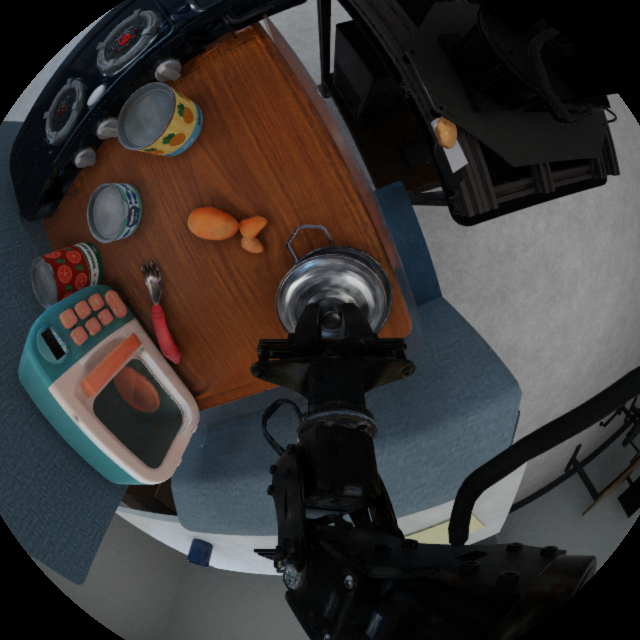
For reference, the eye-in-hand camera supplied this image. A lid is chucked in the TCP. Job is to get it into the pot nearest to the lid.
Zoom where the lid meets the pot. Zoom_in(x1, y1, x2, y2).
zoom_in(200, 190, 400, 390)
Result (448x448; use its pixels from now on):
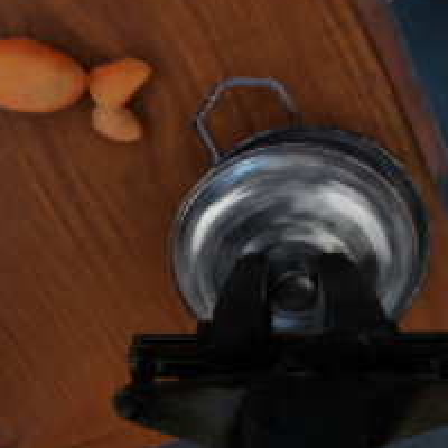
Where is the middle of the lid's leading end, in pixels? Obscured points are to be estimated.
(295, 260)
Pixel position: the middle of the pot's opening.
(308, 250)
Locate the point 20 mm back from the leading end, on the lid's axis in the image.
(296, 289)
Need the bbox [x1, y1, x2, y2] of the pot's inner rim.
[187, 129, 426, 354]
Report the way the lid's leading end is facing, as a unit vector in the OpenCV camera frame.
[0.03, -0.55, 0.84]
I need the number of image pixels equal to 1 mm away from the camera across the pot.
2.4
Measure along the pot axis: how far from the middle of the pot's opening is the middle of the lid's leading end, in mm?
Hard to tell from this far: roughly 0 to 12 mm. A closer look would help.
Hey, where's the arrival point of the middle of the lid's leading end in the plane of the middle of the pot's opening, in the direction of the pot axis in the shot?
(295, 253)
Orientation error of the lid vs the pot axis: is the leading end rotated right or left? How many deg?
Right, 1°
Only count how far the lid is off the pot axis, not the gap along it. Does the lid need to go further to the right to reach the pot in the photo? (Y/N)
Y
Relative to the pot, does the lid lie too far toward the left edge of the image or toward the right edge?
It lies too far toward the left edge.
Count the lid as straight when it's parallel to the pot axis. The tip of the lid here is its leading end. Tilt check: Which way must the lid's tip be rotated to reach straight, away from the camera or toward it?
The tip must be rotated 8° away from the camera.
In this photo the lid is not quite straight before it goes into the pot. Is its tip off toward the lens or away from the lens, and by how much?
Toward the lens, 8°
